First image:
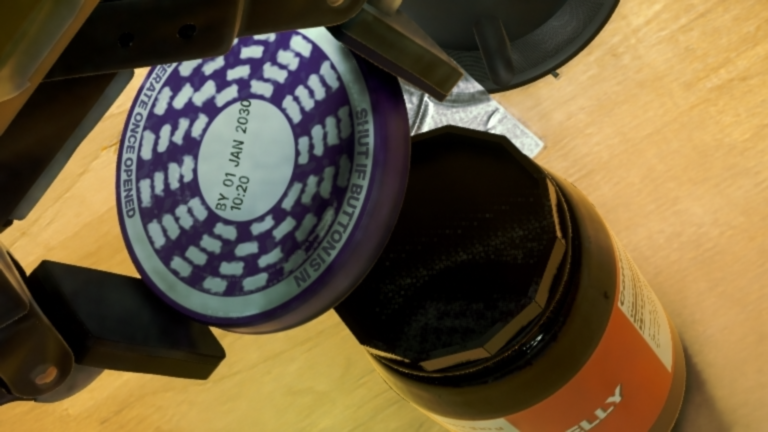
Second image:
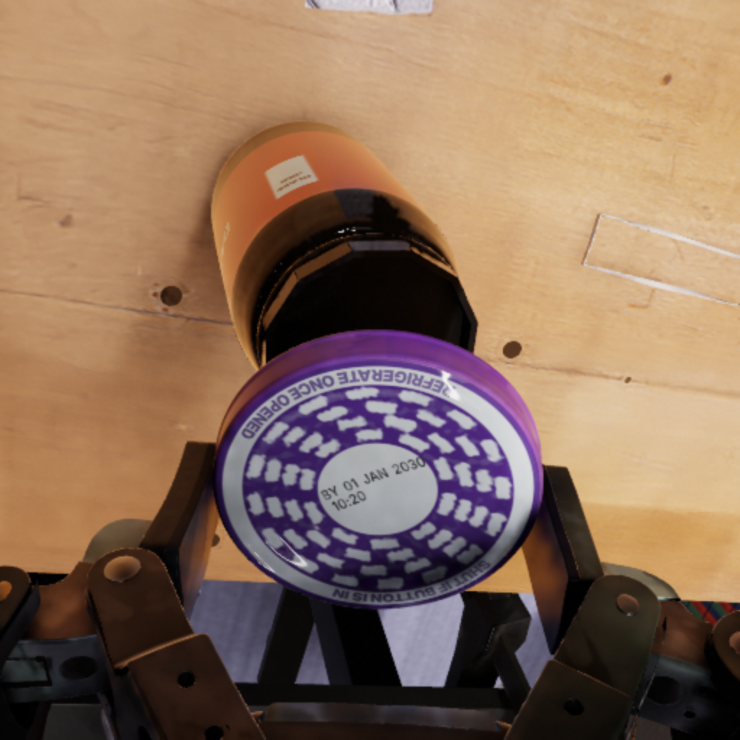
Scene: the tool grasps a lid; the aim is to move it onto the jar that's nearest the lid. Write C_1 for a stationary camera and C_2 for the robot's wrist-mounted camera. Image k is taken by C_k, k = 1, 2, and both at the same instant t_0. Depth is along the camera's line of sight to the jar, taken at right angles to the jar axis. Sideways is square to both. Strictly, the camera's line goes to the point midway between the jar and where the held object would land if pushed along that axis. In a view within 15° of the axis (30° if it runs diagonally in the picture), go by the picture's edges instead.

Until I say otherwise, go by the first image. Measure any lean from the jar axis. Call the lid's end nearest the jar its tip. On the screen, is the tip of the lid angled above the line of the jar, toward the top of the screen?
Yes

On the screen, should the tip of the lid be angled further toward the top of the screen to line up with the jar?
No

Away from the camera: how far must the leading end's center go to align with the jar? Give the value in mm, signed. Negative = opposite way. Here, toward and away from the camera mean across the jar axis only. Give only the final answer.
-5

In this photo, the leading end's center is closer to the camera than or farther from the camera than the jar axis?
Farther

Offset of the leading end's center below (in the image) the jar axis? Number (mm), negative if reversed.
13

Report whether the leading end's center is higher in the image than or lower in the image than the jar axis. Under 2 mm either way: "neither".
Lower
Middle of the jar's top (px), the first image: (434, 239)
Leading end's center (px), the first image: (266, 166)
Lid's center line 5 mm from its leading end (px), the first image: (251, 161)
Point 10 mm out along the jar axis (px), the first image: (418, 223)
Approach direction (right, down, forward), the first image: [0.40, 0.37, 0.84]
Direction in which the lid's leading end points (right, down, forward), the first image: [0.52, 0.16, 0.84]
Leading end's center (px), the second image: (377, 468)
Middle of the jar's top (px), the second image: (373, 352)
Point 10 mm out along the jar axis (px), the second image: (382, 369)
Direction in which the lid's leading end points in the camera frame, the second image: [0.02, -0.54, 0.84]
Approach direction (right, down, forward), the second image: [-0.23, -0.48, 0.85]
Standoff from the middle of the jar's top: 59 mm
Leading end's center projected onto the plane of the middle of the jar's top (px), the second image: (326, 341)
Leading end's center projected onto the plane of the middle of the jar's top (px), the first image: (383, 266)

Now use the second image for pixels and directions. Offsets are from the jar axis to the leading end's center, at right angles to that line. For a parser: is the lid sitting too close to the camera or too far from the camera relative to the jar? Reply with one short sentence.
It is too close to the camera.

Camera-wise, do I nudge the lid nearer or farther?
farther
